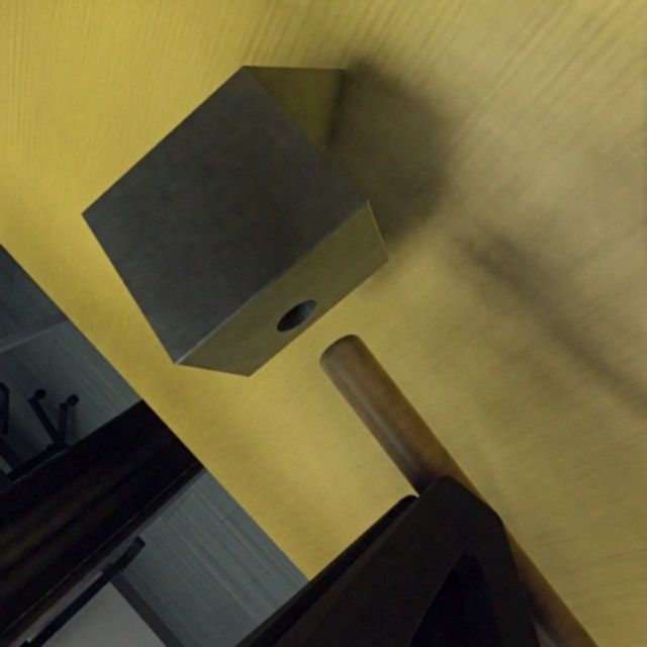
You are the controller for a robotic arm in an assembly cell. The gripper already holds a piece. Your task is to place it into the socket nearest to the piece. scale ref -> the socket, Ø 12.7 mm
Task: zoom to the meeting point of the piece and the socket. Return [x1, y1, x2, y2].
[180, 240, 500, 560]
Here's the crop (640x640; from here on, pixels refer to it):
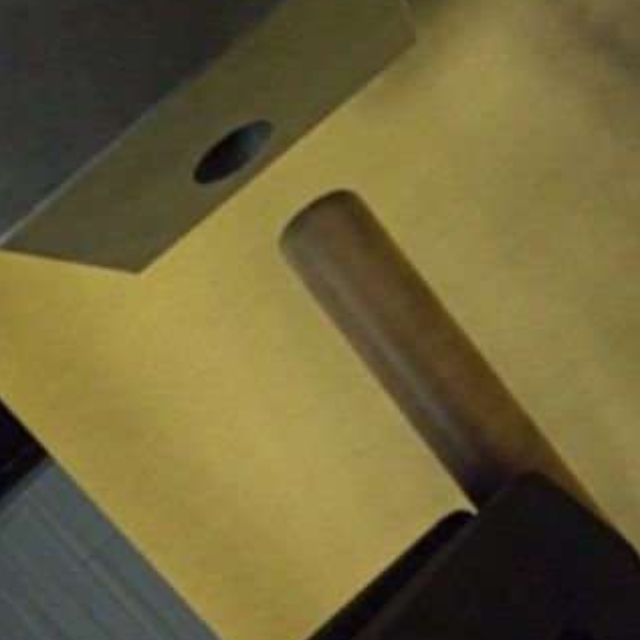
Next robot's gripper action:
Shift the piece 3.1 mm left and 6.5 mm away from the camera. Then push it straight in.
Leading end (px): x=310, y=213
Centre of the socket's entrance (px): x=233, y=153
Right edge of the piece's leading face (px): x=348, y=183
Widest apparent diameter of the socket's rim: 96 px
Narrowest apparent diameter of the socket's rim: 34 px
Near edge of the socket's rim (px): x=221, y=139
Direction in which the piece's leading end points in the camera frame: [-0.59, -0.75, 0.31]
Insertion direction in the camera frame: [-0.59, -0.75, 0.31]
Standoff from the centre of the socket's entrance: 14.8 mm
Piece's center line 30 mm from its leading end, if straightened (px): x=470, y=418
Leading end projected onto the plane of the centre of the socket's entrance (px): x=241, y=124
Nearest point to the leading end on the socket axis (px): x=298, y=238
